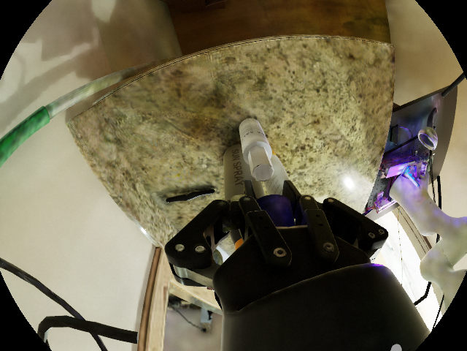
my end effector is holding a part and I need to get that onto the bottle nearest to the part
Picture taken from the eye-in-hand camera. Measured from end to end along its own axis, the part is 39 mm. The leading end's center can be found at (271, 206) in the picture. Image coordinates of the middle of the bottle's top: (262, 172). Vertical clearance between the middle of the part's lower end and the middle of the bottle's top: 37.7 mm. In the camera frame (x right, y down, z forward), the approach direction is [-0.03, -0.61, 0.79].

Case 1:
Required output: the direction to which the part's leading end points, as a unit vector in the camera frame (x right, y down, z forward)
[0.02, -0.68, 0.73]
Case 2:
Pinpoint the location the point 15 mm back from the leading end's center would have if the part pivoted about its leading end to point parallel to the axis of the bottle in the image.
(274, 220)
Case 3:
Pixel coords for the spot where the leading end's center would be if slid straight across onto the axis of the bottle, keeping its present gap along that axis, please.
(270, 199)
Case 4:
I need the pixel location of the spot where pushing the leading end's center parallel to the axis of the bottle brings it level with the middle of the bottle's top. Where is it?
(264, 180)
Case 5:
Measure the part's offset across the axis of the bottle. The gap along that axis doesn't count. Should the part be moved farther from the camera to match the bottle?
No
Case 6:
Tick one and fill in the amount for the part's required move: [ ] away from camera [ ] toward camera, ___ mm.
Toward camera, 10 mm
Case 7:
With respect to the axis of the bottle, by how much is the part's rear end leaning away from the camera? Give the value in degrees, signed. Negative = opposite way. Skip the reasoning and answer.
4
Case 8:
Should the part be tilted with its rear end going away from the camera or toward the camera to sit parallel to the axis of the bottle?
toward
